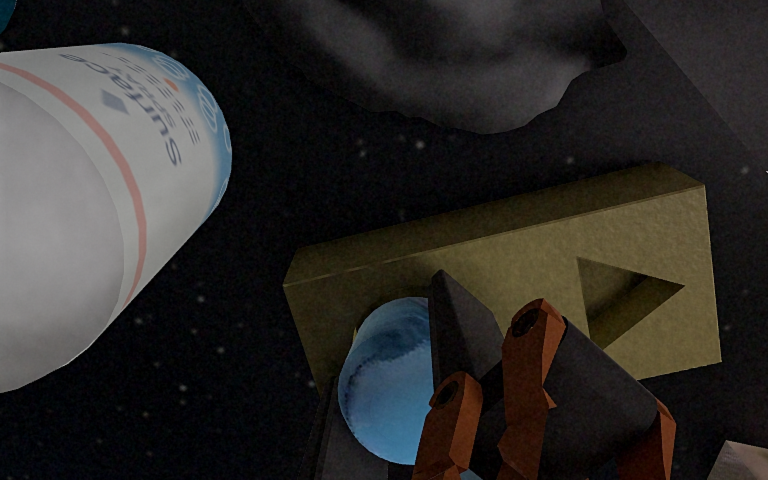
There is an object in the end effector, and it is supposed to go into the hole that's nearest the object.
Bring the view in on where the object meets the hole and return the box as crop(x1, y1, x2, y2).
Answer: crop(280, 200, 530, 450)
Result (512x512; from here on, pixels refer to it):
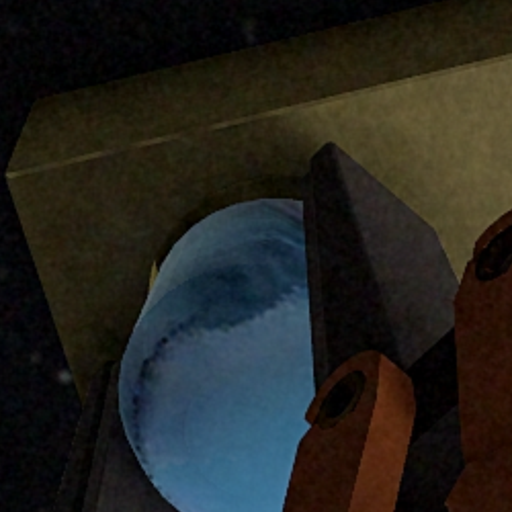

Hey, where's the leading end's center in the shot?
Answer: x=279, y=323

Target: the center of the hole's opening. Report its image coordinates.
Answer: x=281, y=298

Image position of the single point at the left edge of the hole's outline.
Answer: x=149, y=308

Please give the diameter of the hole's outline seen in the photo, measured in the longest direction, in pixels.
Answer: 266 px

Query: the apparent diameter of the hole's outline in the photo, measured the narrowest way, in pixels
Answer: 235 px

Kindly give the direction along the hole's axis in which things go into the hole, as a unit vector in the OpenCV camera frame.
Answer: [0.01, -0.33, 0.94]

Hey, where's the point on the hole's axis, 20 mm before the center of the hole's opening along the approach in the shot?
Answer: x=287, y=369

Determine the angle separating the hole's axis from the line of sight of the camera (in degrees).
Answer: 28.8 degrees

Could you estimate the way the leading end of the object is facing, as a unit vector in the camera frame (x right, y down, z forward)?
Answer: [0.13, -0.24, 0.96]

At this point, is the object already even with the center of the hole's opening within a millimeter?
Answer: No

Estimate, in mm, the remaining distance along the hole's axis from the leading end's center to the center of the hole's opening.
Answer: 8 mm

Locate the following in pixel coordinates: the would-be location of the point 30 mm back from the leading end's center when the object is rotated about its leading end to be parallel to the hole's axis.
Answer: x=289, y=444

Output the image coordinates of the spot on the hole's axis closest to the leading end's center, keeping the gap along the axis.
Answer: x=283, y=323

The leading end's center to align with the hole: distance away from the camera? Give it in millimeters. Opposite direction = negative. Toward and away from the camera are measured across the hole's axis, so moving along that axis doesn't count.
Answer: 0

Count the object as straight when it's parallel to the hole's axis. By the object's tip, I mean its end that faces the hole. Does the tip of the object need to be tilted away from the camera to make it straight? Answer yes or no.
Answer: no

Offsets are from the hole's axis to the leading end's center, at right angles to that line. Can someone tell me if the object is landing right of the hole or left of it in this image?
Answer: It's landing left of it.

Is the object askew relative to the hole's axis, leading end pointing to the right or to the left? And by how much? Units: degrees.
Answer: Right, 6.7 degrees

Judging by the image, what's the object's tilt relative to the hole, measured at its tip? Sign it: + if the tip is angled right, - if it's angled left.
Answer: 6.7°

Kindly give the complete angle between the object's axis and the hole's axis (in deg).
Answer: 8.9 degrees
